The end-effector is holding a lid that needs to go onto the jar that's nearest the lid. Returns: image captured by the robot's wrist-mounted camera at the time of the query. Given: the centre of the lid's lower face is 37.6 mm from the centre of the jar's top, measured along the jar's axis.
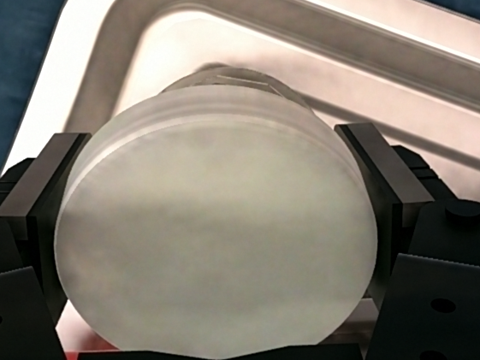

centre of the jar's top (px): [225, 180]
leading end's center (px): [215, 216]
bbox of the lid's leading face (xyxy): [64, 83, 365, 329]
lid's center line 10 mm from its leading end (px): [216, 255]
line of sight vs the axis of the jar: 10°
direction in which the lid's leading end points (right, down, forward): [-0.02, -0.41, 0.91]
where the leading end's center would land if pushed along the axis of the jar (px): [225, 180]
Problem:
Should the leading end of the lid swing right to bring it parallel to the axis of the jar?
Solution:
yes
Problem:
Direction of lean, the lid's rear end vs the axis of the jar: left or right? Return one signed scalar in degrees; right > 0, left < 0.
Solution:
4
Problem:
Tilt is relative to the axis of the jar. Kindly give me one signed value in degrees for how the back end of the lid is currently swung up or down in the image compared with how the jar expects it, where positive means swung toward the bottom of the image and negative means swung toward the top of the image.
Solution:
+26°
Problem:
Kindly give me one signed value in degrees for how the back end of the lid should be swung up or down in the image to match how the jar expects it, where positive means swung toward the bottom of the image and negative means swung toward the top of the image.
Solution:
-26°
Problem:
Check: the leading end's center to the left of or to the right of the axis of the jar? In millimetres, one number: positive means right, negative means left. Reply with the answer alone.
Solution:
0
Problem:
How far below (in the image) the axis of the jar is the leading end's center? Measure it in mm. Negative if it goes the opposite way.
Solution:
0
